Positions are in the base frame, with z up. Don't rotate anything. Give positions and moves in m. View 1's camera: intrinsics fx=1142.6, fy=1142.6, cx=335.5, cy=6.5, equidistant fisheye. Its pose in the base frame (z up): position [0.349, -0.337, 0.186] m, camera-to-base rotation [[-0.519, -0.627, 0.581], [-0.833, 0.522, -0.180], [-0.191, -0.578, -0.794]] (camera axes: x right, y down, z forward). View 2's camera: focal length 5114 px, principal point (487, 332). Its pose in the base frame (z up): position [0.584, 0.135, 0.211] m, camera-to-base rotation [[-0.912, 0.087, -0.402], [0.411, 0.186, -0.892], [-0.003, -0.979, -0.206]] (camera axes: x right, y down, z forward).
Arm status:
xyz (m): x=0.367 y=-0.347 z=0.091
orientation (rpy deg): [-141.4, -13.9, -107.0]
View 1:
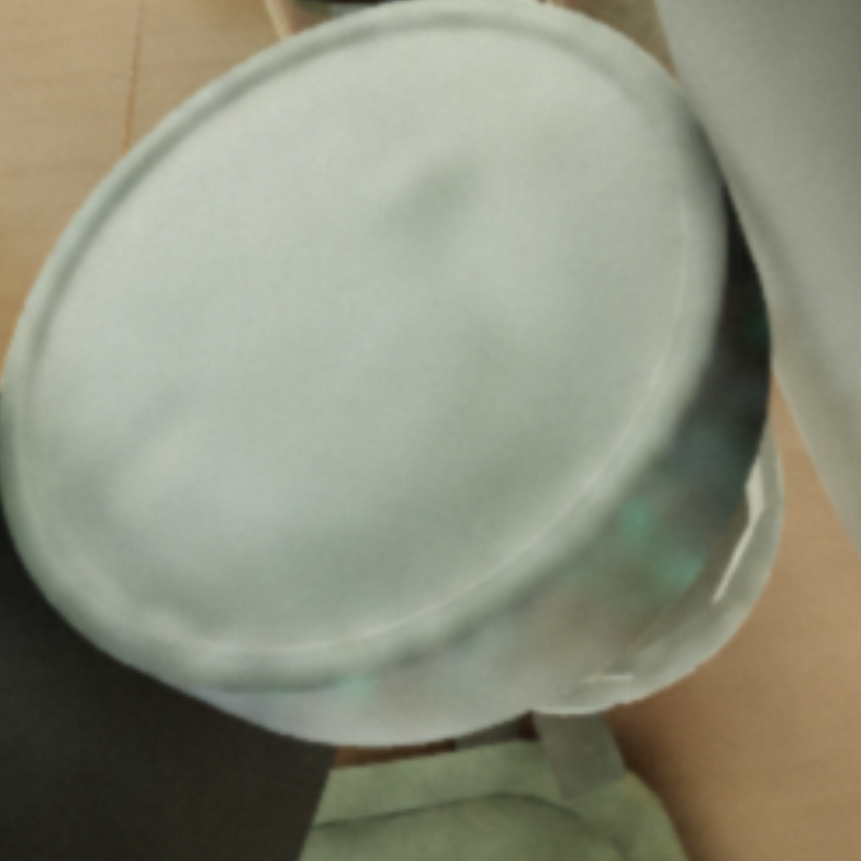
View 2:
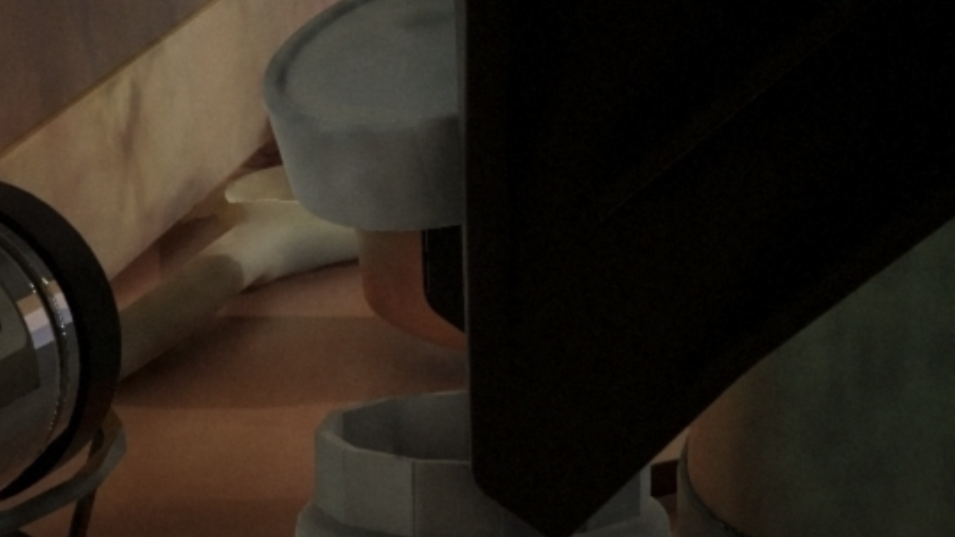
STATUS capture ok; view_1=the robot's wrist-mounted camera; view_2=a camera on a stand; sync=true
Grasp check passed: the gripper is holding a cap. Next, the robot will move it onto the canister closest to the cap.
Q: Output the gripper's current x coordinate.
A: 0.367 m
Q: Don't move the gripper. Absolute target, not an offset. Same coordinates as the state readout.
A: x=0.367 y=-0.347 z=0.091
